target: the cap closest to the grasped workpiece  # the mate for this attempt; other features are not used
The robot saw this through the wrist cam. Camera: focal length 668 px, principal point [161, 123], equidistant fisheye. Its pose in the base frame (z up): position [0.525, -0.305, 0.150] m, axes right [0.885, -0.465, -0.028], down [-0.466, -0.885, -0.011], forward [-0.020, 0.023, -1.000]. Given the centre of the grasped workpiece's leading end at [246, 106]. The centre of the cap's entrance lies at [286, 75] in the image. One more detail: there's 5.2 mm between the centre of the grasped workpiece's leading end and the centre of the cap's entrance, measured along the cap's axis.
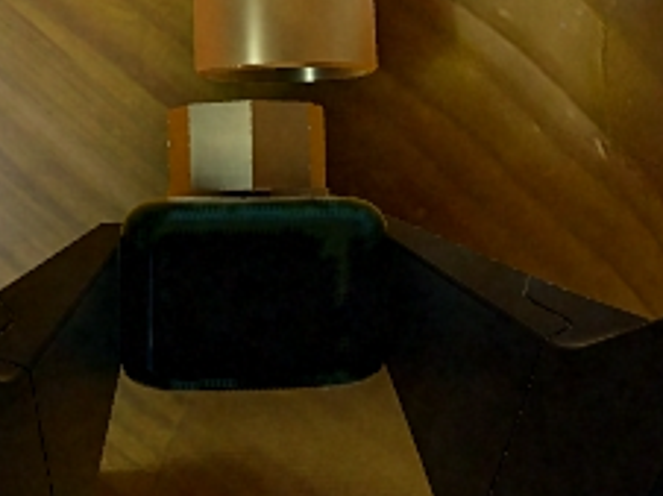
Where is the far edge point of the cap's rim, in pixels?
[284, 81]

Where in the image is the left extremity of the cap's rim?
[205, 77]

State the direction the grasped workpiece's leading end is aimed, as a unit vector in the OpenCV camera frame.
[0.00, -0.99, 0.10]

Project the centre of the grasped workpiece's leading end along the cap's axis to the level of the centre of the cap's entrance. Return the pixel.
[245, 75]

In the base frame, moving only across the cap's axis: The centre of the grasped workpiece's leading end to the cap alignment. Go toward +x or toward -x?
+x

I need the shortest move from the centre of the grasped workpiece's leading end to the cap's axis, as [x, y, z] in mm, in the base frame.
[6.3, -3.2, -1.5]

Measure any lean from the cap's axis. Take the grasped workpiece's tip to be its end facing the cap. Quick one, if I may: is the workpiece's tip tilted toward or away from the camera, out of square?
Away

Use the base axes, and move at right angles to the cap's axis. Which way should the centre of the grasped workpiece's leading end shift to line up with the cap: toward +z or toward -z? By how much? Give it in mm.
Unclear from this view: probably between 4.0 mm -z and 8.0 mm +z. A closer look or another angle would help.

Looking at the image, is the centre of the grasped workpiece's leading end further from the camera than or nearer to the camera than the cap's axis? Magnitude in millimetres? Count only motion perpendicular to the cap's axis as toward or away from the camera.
Hard to tell from this view: somewhere between 8.0 mm nearer and 14.0 mm further. A closer look or another angle would help.

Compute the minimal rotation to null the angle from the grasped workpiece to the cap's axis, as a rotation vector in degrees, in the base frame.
[4, -2, 1]

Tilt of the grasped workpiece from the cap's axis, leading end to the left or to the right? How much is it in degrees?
0.2° right

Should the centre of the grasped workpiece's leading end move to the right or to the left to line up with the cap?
Right

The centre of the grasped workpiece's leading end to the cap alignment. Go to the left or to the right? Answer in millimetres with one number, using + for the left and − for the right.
-6.8

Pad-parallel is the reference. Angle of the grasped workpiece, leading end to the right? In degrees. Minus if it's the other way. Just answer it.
0.6

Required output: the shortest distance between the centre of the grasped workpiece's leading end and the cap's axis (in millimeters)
7.2
